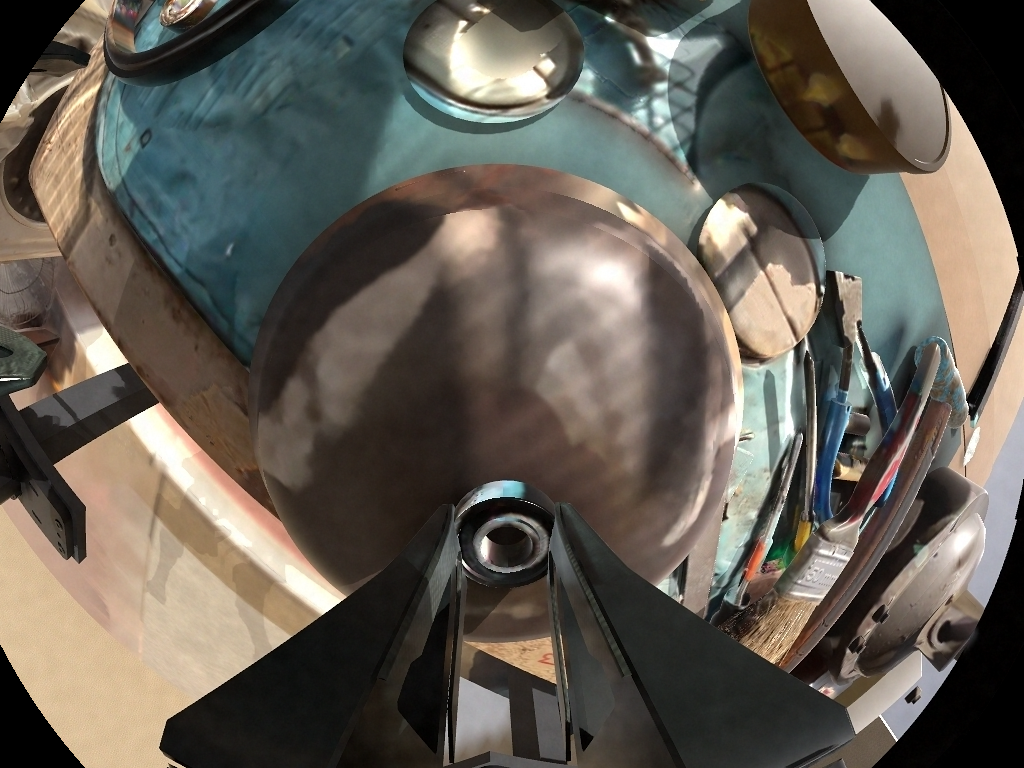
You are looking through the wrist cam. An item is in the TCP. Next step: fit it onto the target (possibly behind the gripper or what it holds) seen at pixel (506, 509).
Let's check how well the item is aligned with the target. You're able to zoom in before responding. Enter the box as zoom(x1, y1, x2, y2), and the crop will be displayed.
zoom(350, 270, 810, 730)
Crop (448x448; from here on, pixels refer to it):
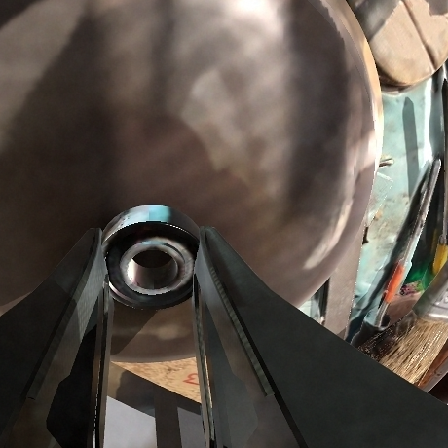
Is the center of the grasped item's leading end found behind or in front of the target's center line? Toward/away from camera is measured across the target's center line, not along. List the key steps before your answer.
Leading end at [151, 250], target at [152, 232]
Gap along the axis ≈ 6.4 mm
Pushed straight on, it lands at [150, 236]
Its miss has a component of 3.3 px away from the viewer
Scale that way ≈ 2.89 px/mm
Offset = 3.3 / 2.89 = 1.1 mm
So: Behind
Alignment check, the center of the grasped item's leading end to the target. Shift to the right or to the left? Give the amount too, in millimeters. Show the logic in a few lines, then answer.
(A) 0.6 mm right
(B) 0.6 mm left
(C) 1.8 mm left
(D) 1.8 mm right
Leading end at [151, 250], target at [152, 232]
Gap along the axis ≈ 6.4 mm
Pushed straight on, it lands at [150, 236]
Its miss has a component of 2.2 px to the left
Scale that way ≈ 3.6 px/mm
Offset = 2.2 / 3.6 = 0.6 mm
So: A
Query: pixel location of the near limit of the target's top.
[143, 98]
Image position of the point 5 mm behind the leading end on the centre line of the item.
[152, 260]
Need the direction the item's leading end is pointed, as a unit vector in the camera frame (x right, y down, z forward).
[-0.03, -0.23, 0.97]
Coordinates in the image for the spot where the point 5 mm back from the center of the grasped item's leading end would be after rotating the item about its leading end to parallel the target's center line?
[152, 261]
